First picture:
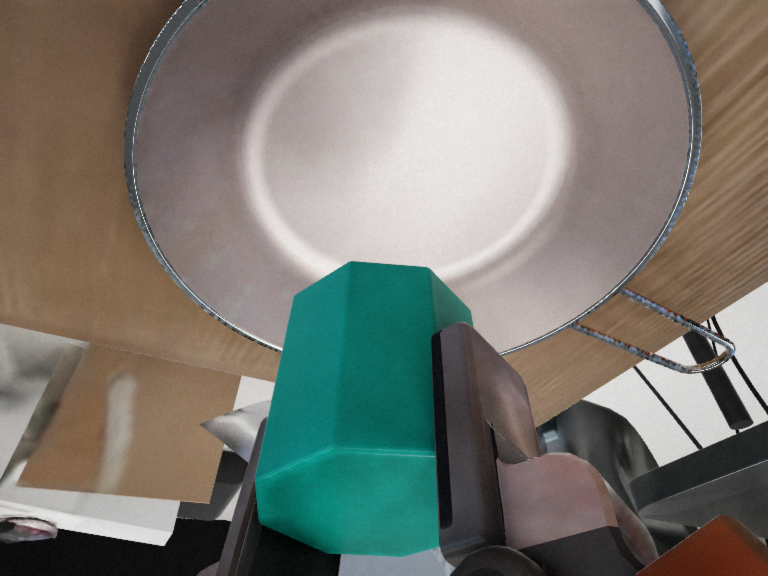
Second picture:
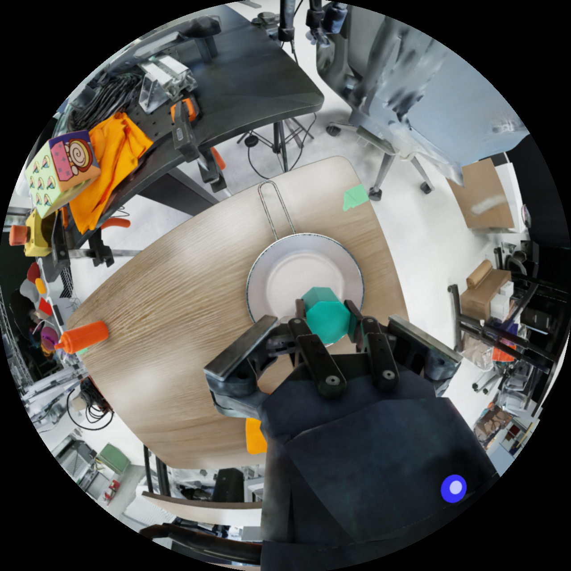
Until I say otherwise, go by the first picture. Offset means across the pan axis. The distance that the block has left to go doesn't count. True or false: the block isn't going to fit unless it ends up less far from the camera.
True
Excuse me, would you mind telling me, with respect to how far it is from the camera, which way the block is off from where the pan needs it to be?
Too far from the camera
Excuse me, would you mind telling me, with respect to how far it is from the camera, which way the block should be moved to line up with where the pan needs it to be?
Nearer the camera
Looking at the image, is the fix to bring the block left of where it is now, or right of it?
The fix is to bring it right.
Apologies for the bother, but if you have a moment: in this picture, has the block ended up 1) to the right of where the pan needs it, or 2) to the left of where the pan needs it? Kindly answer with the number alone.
2
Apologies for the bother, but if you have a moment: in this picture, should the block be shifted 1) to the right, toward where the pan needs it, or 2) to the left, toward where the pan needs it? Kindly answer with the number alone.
1
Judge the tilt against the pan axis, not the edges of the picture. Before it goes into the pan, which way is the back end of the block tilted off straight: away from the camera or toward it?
The back end is tilted 7° toward the camera.
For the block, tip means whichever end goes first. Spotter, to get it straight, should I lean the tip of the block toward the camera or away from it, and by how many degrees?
Toward the camera, 7°
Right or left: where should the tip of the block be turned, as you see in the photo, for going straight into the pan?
left
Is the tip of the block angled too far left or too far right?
Too far right
